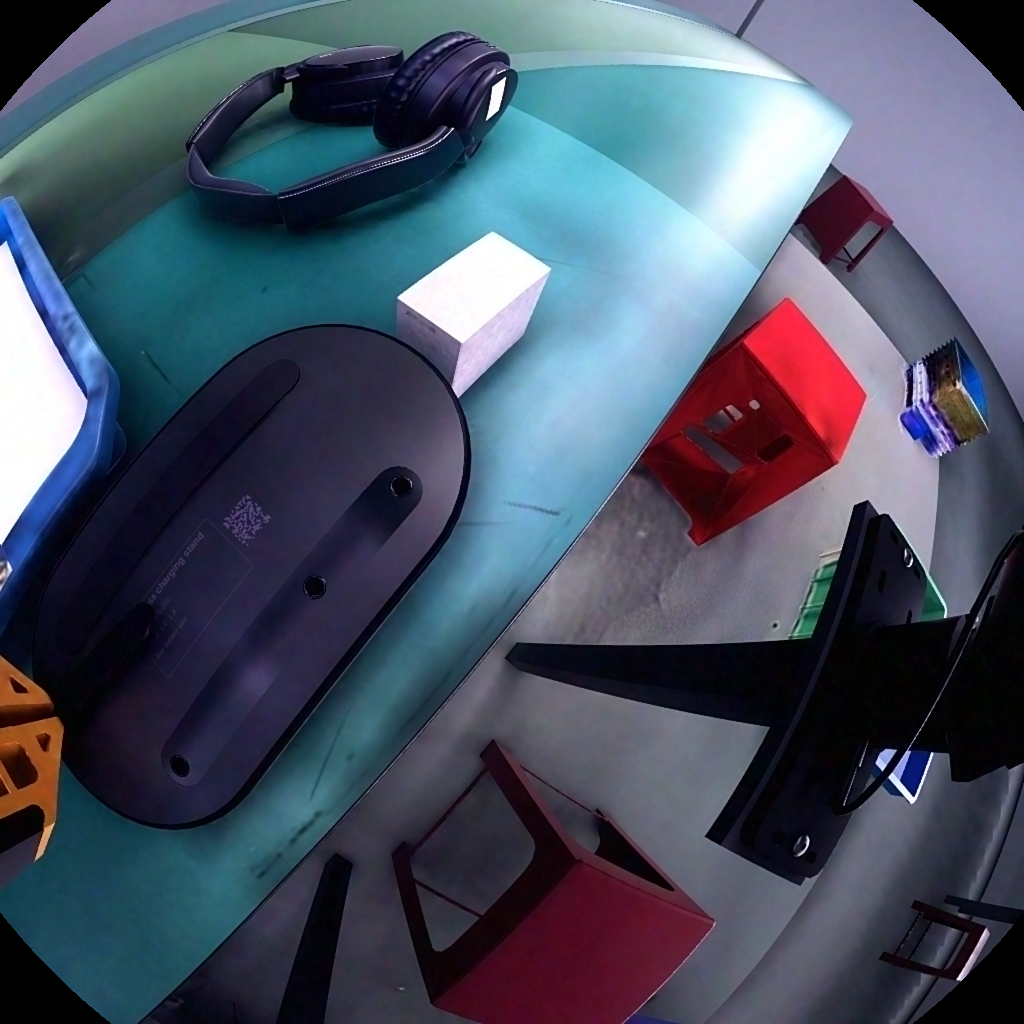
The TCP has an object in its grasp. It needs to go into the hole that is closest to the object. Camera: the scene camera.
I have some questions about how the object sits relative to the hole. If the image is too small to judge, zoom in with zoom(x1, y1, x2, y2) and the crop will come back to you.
zoom(40, 280, 590, 830)
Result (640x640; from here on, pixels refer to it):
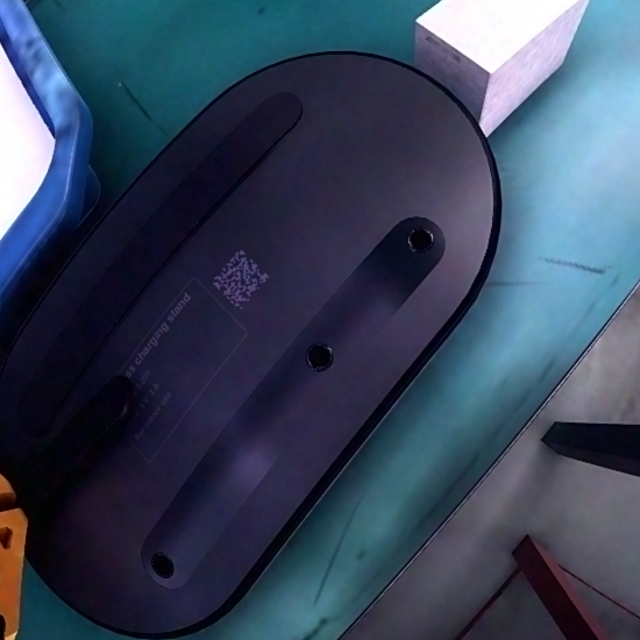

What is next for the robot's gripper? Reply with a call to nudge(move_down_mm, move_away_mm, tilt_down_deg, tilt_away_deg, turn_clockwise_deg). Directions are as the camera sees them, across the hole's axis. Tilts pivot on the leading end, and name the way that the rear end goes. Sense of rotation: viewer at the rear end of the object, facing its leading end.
nudge(-0.5, 0.3, 9, -4, 28)

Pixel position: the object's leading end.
(130, 383)

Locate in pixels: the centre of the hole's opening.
(443, 48)

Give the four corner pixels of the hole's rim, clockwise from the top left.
(425, 33), (461, 59), (460, 64), (425, 39)

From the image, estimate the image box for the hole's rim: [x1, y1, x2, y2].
[425, 33, 461, 64]

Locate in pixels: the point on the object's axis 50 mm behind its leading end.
(22, 500)

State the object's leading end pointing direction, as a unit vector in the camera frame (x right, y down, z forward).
[0.70, -0.62, 0.36]

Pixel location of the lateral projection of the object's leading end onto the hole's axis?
(129, 382)

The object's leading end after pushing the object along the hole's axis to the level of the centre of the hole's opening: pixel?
(444, 49)

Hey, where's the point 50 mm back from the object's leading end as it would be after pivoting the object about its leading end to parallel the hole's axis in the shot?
(41, 527)
